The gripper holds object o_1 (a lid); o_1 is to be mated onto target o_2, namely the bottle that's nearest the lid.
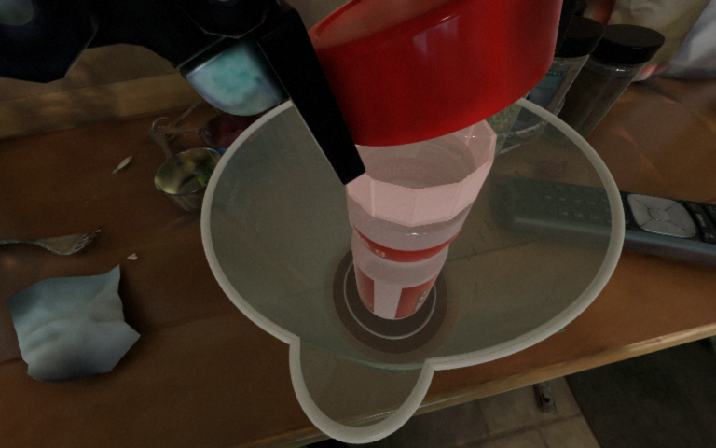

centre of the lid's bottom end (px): (423, 82)
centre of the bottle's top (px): (414, 134)
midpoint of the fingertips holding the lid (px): (428, 113)
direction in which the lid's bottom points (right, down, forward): [0.36, 0.62, 0.70]
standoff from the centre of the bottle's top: 15.8 mm
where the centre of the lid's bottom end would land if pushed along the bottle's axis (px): (416, 133)

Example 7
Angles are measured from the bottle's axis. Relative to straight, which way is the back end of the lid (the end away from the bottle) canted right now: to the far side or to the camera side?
Far side

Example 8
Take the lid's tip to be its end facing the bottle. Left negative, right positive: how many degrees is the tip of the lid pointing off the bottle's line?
18°

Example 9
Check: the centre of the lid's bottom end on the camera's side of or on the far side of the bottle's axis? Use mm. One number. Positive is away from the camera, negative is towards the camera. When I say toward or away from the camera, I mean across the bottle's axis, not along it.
0.2
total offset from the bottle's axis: 0.5 mm
